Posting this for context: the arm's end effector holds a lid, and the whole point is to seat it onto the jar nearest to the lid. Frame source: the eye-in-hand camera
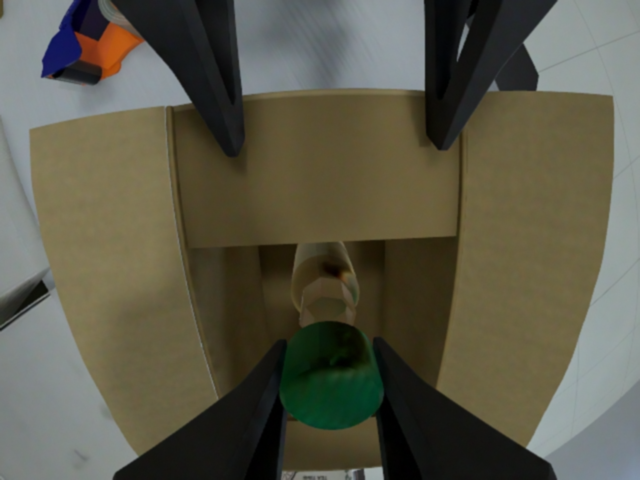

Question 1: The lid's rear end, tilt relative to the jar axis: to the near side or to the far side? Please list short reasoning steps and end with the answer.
Leading end at (329, 358)
20 mm back along its center line: (330, 394)
If it were straight, that would be at (332, 396)
The difference has a component of 2.5 px to the near side
At about 2.18 px/mm, that's 2.5 / 2.18 = 1.1 mm
Its rear end leans asin(1.1 / 20) = 3° that way, so its leading end points to the far side
So: near side
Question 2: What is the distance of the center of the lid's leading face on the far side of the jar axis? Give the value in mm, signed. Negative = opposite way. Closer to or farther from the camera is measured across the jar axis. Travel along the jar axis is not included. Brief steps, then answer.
Leading end at (329, 358), jar at (327, 319)
Gap along the axis ≈ 33.0 mm
Pushed straight on, it lands at (327, 313)
Its miss has a component of 6.0 px to the near side
Scale that way ≈ 1.86 px/mm
Offset = 6.0 / 1.86 = 3.2 mm
So: -3.2
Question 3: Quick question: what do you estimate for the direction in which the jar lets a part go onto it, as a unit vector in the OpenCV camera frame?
[-0.01, -0.28, 0.96]
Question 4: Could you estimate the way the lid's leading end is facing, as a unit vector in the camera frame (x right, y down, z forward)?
[0.02, -0.23, 0.97]
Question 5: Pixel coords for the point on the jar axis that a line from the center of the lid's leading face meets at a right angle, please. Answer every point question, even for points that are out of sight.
(330, 364)
